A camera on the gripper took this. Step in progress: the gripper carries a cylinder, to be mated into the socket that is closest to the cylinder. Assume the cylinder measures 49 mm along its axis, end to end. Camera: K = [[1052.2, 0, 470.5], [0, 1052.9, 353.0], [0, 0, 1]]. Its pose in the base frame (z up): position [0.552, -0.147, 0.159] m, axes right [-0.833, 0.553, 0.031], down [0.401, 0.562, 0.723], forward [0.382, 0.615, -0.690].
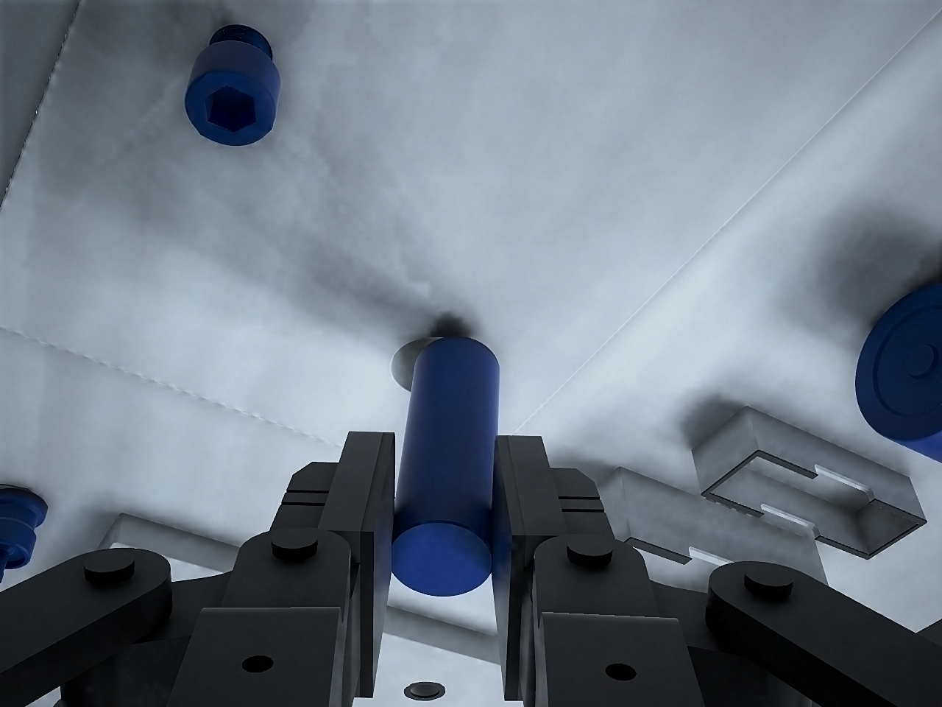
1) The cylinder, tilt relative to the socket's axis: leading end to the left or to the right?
Right
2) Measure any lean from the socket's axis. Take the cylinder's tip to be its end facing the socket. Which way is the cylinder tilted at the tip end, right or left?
Right
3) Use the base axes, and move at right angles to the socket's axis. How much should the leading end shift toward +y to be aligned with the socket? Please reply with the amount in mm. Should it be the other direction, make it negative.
1.5
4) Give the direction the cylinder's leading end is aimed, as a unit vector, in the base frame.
[0.05, 0.21, -0.98]
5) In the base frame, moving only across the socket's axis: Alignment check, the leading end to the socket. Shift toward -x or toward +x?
+x
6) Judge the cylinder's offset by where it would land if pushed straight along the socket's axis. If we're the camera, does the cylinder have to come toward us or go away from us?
away from us
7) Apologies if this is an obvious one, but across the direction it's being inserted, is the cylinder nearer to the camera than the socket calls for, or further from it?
nearer
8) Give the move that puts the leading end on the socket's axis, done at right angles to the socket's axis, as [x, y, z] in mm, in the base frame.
[6.2, 1.5, 0.0]
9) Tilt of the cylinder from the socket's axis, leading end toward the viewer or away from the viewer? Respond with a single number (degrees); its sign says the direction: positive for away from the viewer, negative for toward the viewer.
12
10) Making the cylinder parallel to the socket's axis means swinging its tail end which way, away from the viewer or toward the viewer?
Away
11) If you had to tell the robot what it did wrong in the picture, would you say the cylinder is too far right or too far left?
I'd say it's too far right.
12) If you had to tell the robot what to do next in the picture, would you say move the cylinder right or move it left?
I'd say move it left.
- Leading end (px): (457, 370)
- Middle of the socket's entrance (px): (434, 368)
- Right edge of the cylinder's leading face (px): (500, 371)
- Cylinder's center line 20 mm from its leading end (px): (451, 437)
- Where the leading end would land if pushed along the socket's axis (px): (456, 351)
